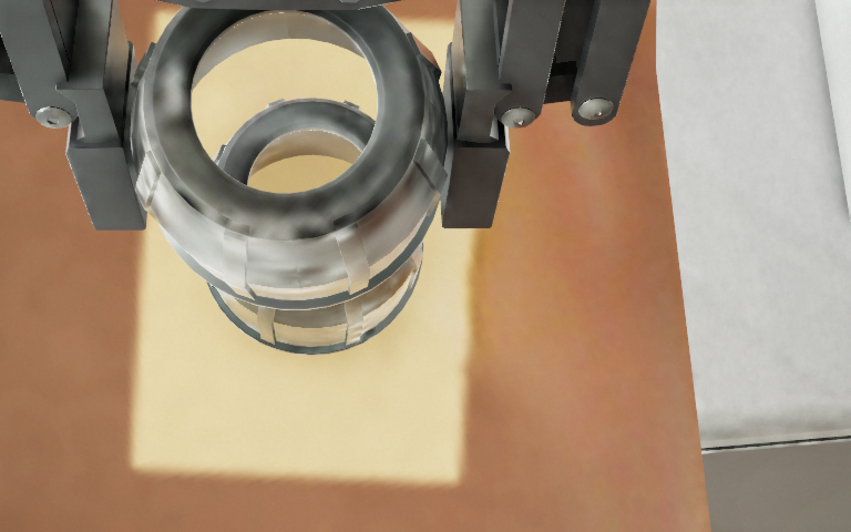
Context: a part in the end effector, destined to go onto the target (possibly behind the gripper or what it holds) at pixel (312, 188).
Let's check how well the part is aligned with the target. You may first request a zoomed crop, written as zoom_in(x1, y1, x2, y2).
zoom_in(100, 0, 540, 440)
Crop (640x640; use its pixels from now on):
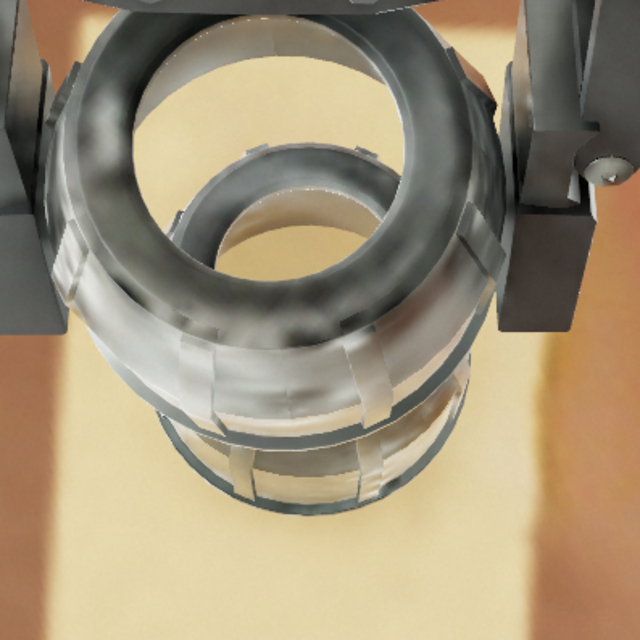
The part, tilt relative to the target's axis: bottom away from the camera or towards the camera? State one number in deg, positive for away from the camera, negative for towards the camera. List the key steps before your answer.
If it were straight, the part would be seen about 17° from end-on
It's seen about 10° from end-on
Its back end leans 17 - 10 = 7° towards the camera, so its bottom points away from the camera
So: +7
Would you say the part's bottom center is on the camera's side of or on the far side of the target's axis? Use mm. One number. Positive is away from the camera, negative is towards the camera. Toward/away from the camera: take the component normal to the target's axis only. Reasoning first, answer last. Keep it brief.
Bottom at [286, 236], target at [309, 273]
Gap along the axis ≈ 23.7 mm
Pushed straight on, it lands at [288, 292]
Its miss has a component of 18.5 px towards the camera
Scale that way ≈ 7.99 px/mm
Offset = 18.5 / 7.99 = 2.3 mm
So: -2.3
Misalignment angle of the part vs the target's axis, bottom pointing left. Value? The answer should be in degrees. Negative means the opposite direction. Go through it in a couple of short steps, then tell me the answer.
Bottom at [286, 236]
30 mm back along its center line: [275, 181]
If it were straight, that would be at [281, 144]
The difference has a component of 7.1 px left
At about 10.84 px/mm, that's 7.1 / 10.84 = 0.7 mm
Its back end leans asin(0.7 / 30) = 1° that way, so its bottom points right
So: -1
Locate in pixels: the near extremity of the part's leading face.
[291, 452]
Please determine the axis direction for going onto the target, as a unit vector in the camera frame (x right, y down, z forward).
[-0.09, 0.21, 0.97]
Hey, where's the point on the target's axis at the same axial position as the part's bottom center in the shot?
[309, 215]
